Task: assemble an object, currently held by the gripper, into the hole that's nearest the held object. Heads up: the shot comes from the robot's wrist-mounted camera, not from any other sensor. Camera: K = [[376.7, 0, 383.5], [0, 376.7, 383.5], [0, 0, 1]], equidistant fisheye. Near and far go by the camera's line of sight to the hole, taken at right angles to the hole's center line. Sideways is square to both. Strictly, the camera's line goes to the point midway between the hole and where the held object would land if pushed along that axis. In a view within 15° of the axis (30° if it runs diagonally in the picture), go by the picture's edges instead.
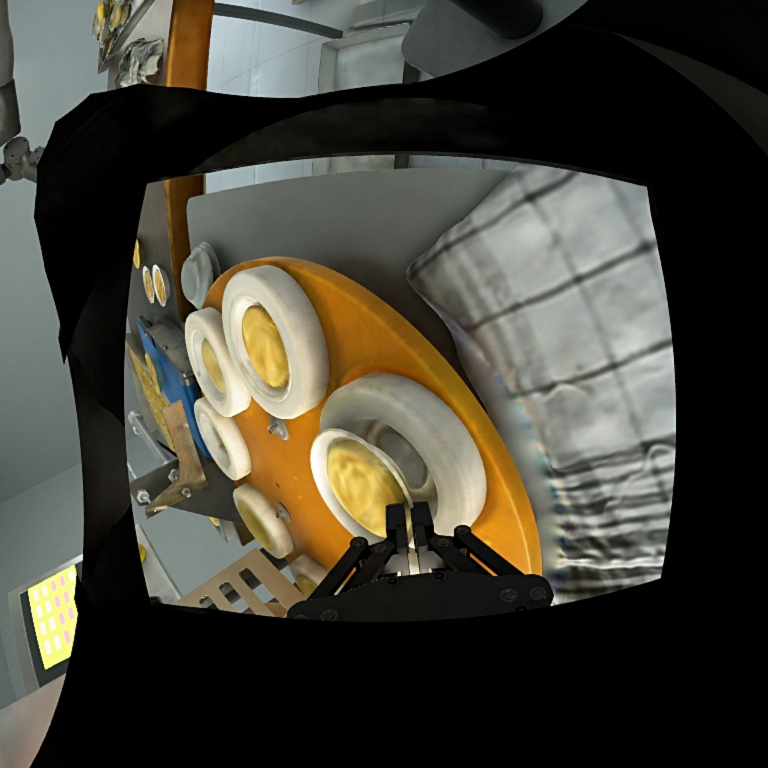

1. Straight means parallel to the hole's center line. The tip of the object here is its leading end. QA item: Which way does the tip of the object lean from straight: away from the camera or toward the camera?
The tip leans 2° away from the camera.
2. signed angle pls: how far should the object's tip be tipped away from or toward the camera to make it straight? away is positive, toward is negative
-2°
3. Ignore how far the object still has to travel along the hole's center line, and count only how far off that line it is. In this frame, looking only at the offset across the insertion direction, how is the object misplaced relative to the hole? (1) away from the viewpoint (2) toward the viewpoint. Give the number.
1
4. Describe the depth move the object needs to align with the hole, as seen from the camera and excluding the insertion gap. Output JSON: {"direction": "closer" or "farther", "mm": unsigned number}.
{"direction": "closer", "mm": 4.6}
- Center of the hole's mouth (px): (383,476)
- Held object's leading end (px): (376,481)
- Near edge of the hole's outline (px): (417,451)
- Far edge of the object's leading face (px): (357,494)
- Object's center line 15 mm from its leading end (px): (356,495)
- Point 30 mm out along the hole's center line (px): (342,507)
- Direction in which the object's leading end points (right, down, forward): [0.65, -0.34, 0.68]
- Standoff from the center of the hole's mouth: 2.4 mm
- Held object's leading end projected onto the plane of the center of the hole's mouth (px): (379,478)
